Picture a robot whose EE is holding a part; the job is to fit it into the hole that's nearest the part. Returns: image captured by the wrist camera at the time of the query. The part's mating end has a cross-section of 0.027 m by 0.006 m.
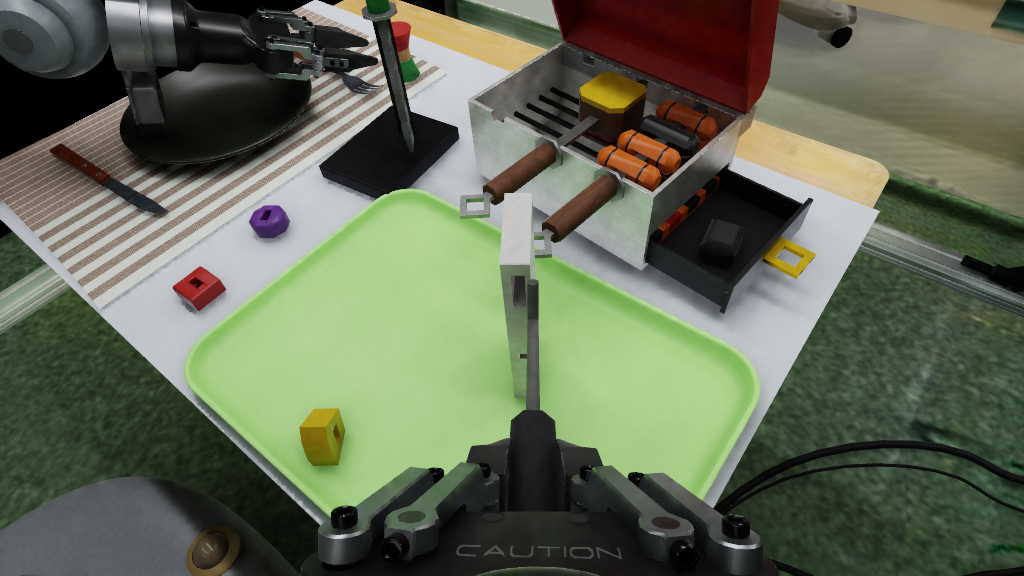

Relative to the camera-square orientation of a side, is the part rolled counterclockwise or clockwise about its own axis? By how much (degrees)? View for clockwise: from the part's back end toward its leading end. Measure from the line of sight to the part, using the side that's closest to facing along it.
0°
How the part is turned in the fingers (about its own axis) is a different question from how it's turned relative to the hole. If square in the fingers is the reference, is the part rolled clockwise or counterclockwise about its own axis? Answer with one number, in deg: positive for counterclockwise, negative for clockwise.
+1
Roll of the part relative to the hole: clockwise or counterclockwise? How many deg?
clockwise, 1°
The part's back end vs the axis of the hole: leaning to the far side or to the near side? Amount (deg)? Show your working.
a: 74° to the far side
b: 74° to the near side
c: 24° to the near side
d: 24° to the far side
If it were straight, the part would be seen about 52° from end-on
It's seen about 28° from end-on
Its back end leans 52 - 28 = 24° to the near side, so its leading end points to the far side
Answer: c
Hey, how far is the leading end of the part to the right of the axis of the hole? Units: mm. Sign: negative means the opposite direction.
+8.0
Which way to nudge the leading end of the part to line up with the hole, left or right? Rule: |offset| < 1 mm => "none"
left
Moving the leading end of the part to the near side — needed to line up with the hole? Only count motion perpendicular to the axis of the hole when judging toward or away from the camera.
no
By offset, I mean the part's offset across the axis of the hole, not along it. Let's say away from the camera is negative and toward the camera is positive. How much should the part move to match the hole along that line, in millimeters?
-10.0 mm
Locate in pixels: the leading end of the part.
(533,301)
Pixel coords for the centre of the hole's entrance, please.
(518,292)
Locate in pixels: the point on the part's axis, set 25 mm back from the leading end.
(532,324)
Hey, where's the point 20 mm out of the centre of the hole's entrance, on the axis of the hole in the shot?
(517,320)
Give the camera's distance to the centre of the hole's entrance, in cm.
33.3 cm
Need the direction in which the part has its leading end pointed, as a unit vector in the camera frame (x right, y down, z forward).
[0.03, -0.44, 0.90]
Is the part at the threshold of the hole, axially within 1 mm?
no
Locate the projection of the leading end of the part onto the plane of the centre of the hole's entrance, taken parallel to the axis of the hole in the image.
(533,281)
